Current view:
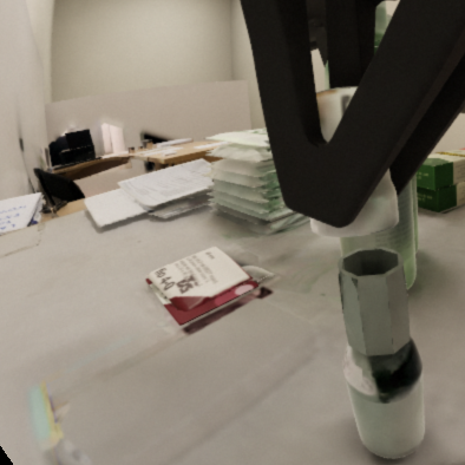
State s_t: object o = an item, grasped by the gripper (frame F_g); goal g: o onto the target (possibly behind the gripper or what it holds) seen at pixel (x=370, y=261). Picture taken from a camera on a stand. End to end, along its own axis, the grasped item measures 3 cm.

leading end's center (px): [355, 226]
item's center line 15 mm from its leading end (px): [348, 160]
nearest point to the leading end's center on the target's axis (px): [366, 223]
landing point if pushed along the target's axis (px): [359, 265]
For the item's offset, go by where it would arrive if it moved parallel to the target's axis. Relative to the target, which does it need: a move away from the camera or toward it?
away
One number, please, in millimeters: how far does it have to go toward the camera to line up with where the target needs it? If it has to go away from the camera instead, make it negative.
-1.2 mm
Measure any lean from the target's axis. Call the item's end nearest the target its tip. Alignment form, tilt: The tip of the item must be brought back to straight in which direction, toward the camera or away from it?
The tip must be brought back 9° away from the camera.
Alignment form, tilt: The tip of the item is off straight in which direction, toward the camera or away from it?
The tip is off straight by 9° toward the camera.
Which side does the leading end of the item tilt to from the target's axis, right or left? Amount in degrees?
1 deg right
